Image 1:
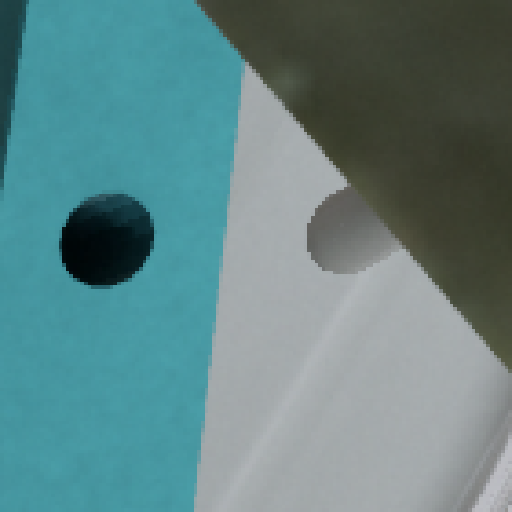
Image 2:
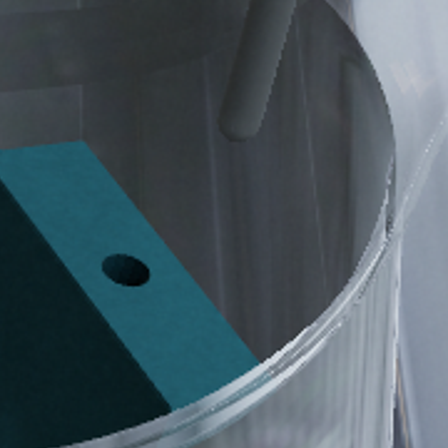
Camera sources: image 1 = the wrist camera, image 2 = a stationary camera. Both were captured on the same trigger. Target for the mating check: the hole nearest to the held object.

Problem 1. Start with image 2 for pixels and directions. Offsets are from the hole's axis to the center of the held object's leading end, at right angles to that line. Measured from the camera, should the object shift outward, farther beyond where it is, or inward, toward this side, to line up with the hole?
Inward
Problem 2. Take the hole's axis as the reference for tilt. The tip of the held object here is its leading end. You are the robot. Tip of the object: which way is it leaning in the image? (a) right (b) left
a
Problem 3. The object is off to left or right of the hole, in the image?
Right
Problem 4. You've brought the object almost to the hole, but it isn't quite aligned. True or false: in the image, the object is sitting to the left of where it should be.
False
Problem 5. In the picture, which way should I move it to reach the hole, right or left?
left
